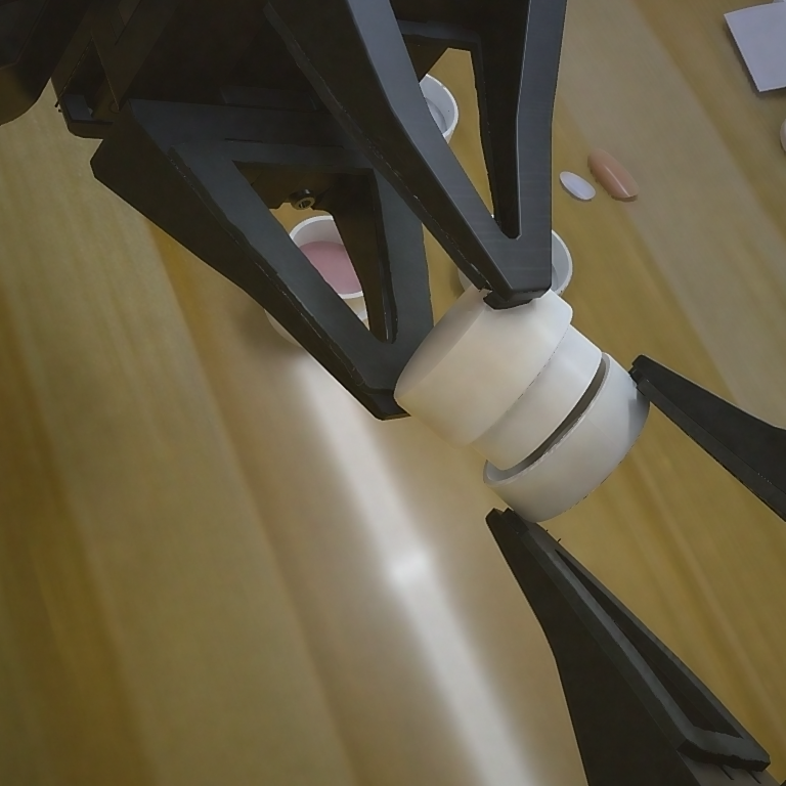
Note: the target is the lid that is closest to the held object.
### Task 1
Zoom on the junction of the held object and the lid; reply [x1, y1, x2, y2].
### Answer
[410, 210, 720, 520]
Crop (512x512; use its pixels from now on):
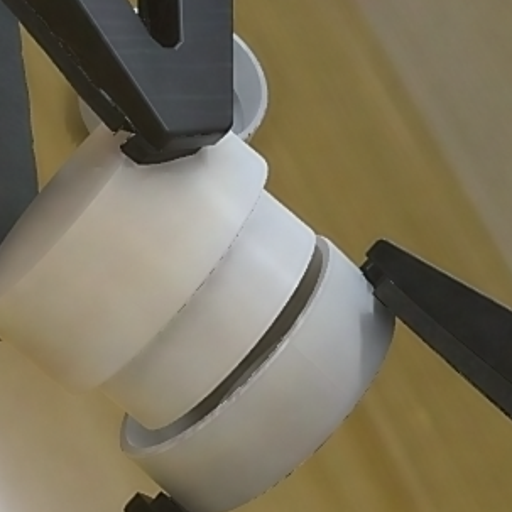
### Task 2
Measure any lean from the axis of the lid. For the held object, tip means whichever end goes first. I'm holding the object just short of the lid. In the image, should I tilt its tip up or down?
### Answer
Down
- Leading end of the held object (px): (227, 328)
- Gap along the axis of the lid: 0.18 cm
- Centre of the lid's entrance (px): (222, 343)
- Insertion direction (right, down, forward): [0.72, 0.66, 0.21]
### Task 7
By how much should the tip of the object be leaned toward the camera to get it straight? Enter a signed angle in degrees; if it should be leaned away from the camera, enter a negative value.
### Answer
-4°
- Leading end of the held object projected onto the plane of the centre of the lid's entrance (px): (239, 339)
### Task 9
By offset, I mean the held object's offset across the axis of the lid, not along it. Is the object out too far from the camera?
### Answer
No
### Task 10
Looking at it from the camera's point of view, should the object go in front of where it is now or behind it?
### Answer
behind
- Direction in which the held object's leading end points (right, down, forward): [0.77, 0.63, 0.14]
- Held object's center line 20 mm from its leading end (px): (92, 215)
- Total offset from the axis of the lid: 0.38 cm
